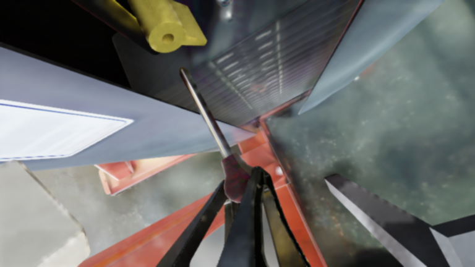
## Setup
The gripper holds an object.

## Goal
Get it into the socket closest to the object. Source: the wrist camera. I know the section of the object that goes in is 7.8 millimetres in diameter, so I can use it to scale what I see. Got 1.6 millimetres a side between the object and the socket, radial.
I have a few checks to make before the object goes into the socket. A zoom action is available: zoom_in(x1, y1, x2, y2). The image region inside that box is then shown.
zoom_in(110, 0, 210, 100)
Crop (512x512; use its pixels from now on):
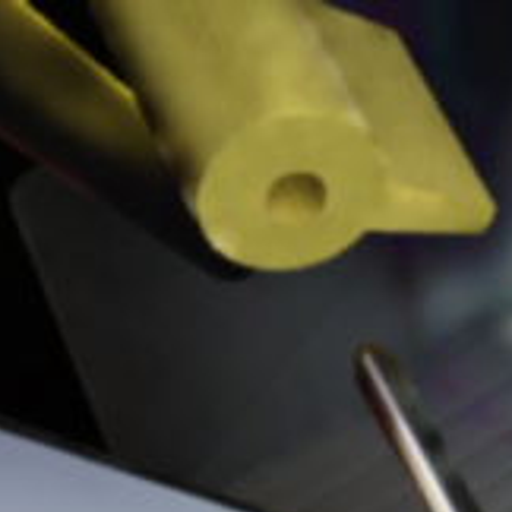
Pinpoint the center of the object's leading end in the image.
[366, 351]
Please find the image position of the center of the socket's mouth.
[296, 198]
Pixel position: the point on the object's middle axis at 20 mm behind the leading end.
[414, 440]
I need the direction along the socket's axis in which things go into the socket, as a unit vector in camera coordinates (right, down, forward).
[-0.47, -0.87, 0.16]
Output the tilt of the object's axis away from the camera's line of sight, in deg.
49.3
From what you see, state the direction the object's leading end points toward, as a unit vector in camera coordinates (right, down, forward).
[-0.48, -0.83, 0.28]
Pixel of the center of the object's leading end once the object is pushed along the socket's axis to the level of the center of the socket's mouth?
[289, 205]
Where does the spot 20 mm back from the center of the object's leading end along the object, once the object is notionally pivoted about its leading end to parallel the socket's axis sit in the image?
[417, 448]
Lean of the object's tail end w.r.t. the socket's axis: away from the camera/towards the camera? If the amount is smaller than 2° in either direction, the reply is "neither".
towards
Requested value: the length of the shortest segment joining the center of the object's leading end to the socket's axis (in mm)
2
